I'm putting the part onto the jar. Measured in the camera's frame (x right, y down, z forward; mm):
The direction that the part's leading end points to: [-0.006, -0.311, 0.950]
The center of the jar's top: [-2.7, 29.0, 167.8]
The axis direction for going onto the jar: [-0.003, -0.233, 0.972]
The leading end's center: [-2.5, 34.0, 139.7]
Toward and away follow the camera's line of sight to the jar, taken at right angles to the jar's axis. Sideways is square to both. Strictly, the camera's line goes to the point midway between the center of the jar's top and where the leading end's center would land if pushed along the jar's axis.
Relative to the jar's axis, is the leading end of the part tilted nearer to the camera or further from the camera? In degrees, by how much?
Nearer, 5 degrees
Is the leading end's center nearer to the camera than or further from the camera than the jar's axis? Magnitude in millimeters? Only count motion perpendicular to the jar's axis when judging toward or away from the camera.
Nearer, 1.7 mm
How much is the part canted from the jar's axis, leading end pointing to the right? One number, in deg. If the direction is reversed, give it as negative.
0
